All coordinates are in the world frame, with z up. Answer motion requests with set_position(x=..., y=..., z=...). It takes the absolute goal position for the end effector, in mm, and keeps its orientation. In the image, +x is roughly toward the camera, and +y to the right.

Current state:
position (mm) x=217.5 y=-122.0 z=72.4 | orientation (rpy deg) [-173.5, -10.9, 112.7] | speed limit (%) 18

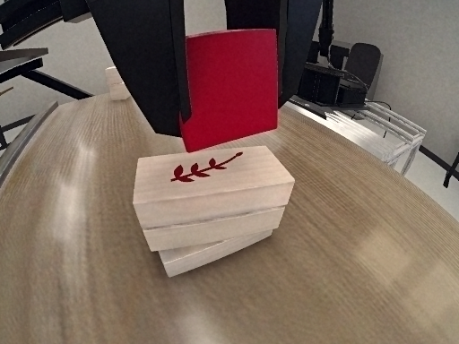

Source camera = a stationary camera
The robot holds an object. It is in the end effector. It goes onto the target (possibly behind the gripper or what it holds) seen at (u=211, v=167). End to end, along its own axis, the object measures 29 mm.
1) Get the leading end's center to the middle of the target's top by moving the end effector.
set_position(x=216.4, y=-124.4, z=52.1)
